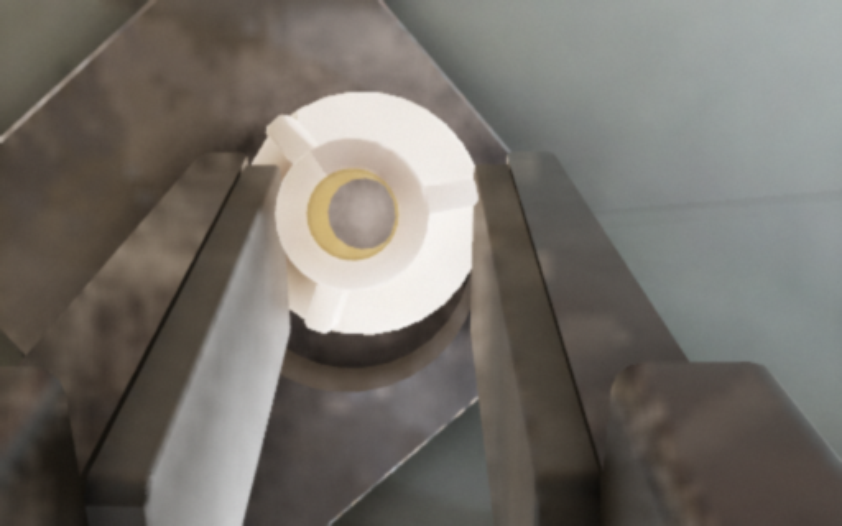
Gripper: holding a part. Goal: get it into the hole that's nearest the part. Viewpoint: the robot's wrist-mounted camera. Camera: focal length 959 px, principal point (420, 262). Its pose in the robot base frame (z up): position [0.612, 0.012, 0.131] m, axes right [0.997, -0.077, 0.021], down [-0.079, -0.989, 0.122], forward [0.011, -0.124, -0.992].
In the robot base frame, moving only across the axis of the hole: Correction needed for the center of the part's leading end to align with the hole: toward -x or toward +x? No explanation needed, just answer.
-x

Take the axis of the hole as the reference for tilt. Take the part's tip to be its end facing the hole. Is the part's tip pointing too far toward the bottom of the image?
Yes

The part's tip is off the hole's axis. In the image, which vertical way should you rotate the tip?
Up

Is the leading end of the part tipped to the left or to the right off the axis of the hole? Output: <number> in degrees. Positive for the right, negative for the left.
1

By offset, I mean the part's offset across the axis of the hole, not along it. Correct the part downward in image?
Yes

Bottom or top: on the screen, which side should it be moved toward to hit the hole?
bottom

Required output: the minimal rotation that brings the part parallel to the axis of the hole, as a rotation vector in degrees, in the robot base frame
[4, 1, 0]

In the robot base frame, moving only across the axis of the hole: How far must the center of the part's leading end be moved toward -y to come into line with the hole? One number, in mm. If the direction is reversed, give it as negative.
5.3

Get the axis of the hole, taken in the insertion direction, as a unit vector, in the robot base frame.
[0.00, 0.00, -1.00]

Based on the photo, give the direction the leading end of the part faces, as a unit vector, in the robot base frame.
[0.01, -0.07, -1.00]
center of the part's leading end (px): (364, 213)
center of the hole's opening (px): (347, 263)
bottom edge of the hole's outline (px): (348, 392)
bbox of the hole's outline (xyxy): [215, 130, 478, 391]
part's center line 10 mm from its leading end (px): (358, 214)
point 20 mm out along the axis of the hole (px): (334, 292)

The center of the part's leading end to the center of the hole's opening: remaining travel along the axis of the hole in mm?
Can't tell exactly when looking along the axis: probably 0 to 10 mm. A side view would settle it.
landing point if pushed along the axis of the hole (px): (365, 211)
